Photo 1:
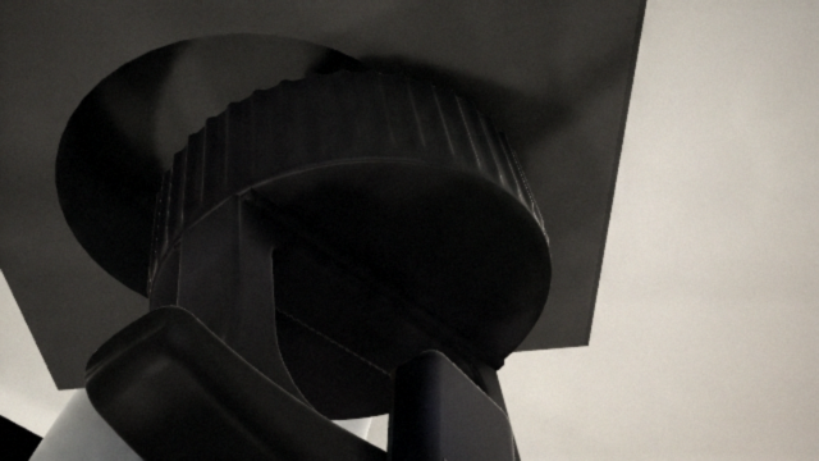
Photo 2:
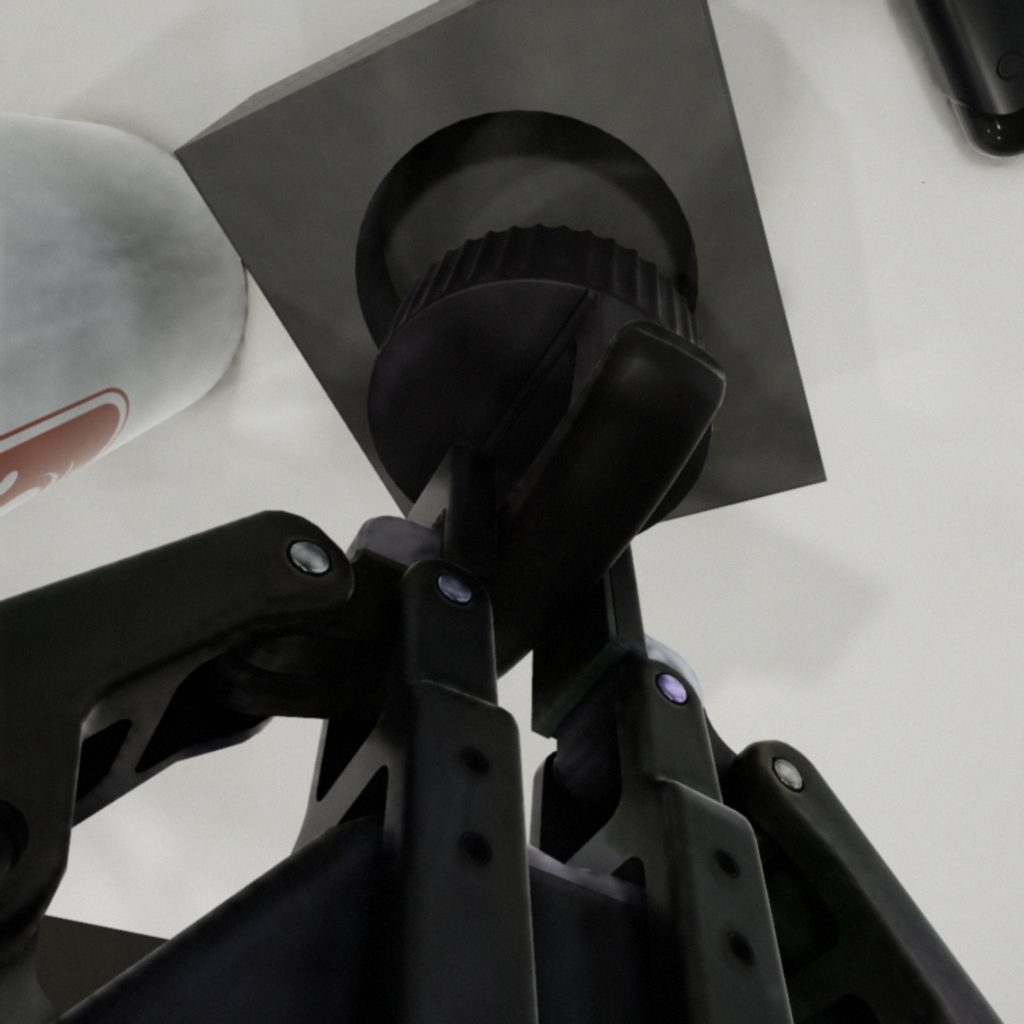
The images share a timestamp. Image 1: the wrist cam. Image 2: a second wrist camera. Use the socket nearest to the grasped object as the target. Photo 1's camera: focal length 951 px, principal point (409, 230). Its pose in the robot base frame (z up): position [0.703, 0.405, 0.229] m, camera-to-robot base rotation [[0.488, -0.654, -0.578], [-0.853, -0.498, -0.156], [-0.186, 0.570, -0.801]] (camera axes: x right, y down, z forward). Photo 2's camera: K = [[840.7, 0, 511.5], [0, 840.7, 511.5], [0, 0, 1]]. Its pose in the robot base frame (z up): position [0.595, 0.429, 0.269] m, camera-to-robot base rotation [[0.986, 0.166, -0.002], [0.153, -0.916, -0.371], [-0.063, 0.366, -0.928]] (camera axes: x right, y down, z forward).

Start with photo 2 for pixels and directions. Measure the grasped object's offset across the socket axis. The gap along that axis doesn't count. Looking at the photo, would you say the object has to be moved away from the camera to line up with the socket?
No
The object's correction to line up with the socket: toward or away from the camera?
Toward
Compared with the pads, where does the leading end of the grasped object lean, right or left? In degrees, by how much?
Left, 1°
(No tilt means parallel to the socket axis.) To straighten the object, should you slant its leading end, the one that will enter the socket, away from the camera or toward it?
away
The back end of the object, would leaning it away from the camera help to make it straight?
No
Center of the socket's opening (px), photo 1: (256, 198)
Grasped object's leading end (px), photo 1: (343, 217)
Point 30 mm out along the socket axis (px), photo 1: (251, 319)
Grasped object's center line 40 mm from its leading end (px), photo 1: (369, 396)
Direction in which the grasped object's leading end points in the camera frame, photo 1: [-0.15, -0.72, 0.68]
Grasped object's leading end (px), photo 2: (545, 372)
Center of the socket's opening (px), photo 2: (523, 294)
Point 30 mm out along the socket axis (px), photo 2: (508, 364)
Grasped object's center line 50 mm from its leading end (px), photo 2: (520, 534)
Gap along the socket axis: 5.9 mm
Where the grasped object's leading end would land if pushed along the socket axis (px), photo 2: (547, 359)
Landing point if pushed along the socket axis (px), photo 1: (342, 196)
